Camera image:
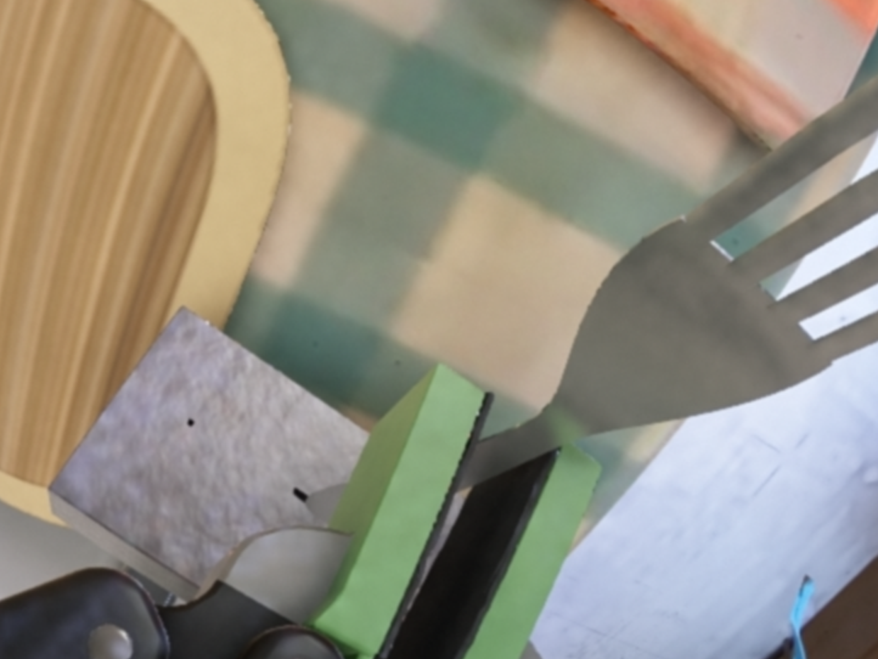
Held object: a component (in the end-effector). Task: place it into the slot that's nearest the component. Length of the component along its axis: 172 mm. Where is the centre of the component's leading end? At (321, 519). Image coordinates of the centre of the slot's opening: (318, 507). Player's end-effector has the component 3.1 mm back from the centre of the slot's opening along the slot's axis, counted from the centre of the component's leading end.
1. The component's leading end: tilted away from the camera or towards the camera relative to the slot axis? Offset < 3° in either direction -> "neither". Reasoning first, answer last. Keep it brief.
If it were straight, the component would be seen about 23° from end-on
It's seen about 17° from end-on
Its rear end leans 23 - 17 = 6° towards the camera, so its leading end points away from the camera
Answer: Away
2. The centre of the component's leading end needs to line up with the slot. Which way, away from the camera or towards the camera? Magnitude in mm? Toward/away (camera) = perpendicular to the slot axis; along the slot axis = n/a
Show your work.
Leading end at (321, 519), slot at (318, 507)
Gap along the axis ≈ 3.1 mm
Pushed straight in, it lands at (317, 520)
Its miss has a component of 6.3 px towards the camera
Scale that way ≈ 3.46 px/mm
Offset = 6.3 / 3.46 = 1.8 mm
Answer: Away, 1.8 mm
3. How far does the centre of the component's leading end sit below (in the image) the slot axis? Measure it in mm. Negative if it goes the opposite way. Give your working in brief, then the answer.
Leading end at (321, 519), slot at (318, 507)
Gap along the axis ≈ 3.1 mm
Pushed straight in, it lands at (317, 520)
Its miss has a component of 11.9 px down in the image
Scale that way ≈ 3.73 px/mm
Offset = 11.9 / 3.73 = 3.2 mm
Answer: 3.2
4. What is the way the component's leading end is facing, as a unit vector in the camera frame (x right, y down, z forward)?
[-0.26, 0.30, 0.92]
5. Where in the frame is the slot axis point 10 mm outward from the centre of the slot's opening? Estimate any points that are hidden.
(331, 500)
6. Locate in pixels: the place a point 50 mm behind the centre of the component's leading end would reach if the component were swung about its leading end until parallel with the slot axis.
(411, 481)
